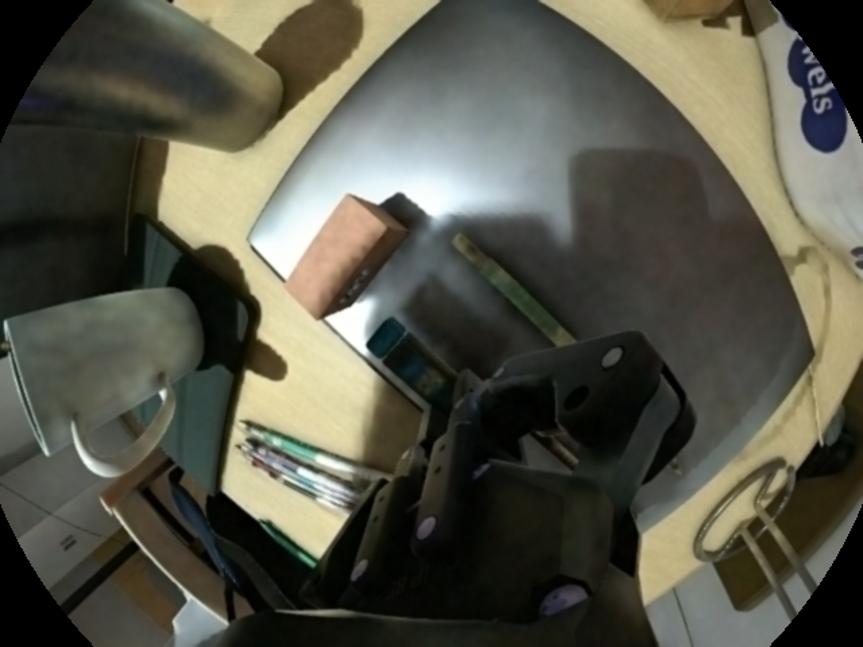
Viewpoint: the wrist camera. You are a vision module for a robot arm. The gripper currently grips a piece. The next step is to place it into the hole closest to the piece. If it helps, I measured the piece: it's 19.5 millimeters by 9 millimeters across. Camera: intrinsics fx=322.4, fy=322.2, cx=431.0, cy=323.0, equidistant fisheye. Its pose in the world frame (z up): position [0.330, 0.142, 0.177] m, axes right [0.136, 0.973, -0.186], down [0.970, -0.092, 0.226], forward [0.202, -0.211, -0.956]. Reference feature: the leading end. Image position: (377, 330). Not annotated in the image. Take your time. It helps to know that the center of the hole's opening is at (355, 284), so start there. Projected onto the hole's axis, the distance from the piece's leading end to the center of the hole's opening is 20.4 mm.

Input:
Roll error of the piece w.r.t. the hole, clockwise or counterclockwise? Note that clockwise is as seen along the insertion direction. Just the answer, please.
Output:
Counterclockwise

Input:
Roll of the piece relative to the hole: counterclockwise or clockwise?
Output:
Counterclockwise

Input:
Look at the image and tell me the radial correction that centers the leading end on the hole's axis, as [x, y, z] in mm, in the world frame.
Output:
[-7.4, 8.5, 4.2]

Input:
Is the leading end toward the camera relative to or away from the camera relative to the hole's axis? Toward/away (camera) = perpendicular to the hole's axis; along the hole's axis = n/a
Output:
Away

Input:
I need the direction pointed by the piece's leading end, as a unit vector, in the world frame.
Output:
[-0.76, -0.65, 0.01]

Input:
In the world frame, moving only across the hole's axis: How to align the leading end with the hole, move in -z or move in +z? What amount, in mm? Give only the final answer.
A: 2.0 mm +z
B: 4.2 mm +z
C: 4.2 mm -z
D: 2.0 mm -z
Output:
B

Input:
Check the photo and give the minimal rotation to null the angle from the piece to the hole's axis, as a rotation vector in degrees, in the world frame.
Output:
[1, -1, 0]

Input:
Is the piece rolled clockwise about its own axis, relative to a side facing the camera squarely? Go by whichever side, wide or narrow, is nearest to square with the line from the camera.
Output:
No

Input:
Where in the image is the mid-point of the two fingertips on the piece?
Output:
(461, 403)

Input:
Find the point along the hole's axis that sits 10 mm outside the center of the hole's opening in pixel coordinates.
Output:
(371, 299)

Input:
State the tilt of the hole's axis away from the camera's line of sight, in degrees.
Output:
76°

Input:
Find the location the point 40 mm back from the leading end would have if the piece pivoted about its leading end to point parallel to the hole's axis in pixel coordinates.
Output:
(440, 386)

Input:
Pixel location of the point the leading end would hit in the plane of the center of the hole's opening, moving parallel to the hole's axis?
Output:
(346, 301)
